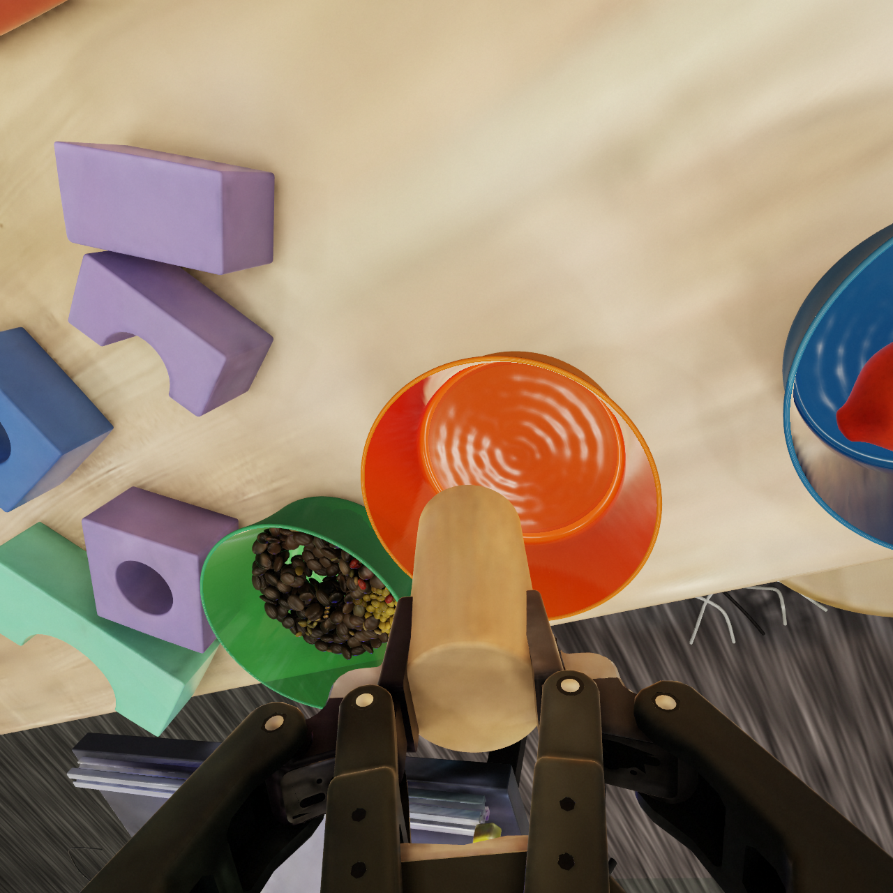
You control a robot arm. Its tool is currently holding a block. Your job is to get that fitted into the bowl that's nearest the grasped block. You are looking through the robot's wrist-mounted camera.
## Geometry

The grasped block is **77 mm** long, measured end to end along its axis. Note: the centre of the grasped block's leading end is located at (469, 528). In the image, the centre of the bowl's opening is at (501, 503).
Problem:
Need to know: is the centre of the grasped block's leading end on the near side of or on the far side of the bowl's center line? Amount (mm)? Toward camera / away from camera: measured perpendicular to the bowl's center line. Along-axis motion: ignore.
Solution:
Far side, 3 mm
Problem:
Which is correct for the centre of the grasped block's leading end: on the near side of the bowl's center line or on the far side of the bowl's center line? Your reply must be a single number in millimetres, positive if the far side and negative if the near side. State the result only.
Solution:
3
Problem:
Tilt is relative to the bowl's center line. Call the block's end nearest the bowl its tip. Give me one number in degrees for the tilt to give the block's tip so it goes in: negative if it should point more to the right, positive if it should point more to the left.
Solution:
-12°
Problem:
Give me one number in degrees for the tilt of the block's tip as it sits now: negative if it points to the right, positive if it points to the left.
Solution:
+12°
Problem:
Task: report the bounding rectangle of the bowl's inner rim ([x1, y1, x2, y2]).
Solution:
[365, 361, 656, 619]
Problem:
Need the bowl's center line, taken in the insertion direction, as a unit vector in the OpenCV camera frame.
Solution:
[0.27, -0.41, 0.87]
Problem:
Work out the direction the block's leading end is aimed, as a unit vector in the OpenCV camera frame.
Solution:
[0.05, -0.43, 0.90]
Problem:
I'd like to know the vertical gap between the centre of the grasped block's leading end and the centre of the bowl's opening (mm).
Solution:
19 mm
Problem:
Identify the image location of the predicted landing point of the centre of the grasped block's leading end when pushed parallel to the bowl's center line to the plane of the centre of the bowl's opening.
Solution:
(480, 503)
